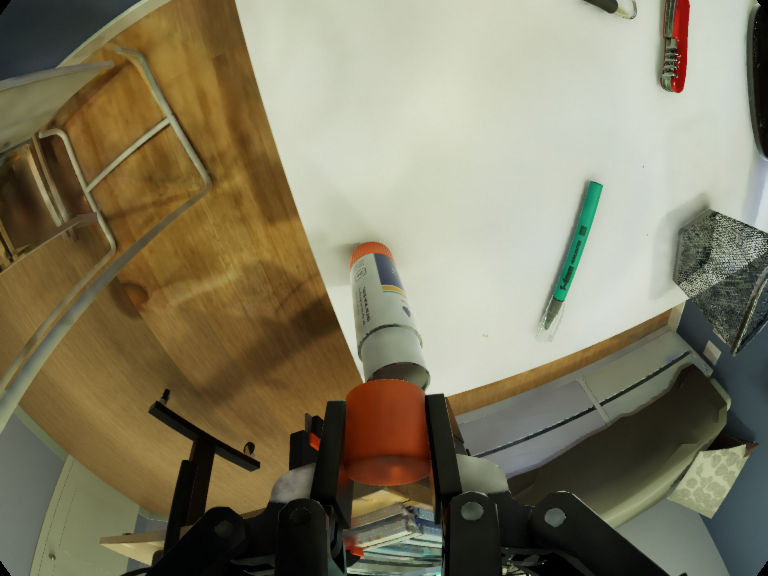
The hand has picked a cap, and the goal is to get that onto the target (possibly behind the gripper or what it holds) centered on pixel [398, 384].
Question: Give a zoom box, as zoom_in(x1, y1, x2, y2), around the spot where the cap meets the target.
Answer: zoom_in(290, 300, 490, 500)
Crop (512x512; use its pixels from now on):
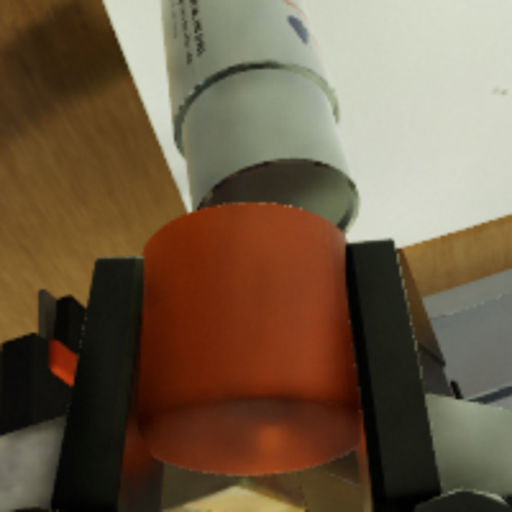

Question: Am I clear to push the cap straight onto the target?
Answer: No. Tilt the cap's rear end 7 degrees right and 4 degrees closer to the camera, pivoting on its leading end. Move the cap 5.4 mm right and 3.9 mm farther from the camera. Then guide it straight on.
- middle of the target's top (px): [277, 217]
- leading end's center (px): [246, 263]
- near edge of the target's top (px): [267, 160]
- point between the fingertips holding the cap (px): [252, 297]
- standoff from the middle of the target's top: 10.0 mm
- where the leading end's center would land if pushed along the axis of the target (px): [236, 207]
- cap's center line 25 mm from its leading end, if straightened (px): [277, 431]
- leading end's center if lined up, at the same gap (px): [290, 272]
